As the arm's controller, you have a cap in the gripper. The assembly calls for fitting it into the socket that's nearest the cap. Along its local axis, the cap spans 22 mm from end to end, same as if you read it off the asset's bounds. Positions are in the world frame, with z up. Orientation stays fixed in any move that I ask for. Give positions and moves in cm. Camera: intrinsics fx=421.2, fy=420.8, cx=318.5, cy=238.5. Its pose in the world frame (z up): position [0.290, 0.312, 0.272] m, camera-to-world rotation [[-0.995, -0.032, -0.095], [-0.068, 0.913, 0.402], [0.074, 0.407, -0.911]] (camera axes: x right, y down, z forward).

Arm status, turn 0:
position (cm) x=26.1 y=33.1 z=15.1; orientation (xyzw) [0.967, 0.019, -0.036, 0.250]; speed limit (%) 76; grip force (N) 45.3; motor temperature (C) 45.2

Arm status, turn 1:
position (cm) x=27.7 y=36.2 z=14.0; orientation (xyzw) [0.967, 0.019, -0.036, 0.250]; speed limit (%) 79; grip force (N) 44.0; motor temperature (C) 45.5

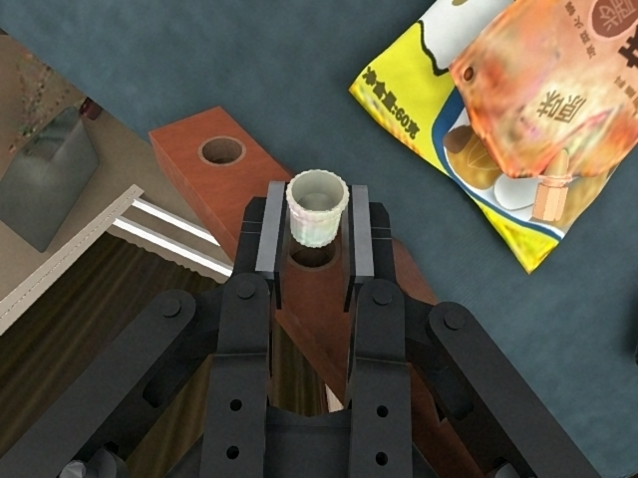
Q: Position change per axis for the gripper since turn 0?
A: x=1.6 y=3.1 z=-1.1
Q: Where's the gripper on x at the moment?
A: 27.7
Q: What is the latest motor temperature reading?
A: 45.5 C
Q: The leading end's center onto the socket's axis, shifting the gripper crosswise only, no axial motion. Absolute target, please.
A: x=27.7 y=36.1 z=13.8
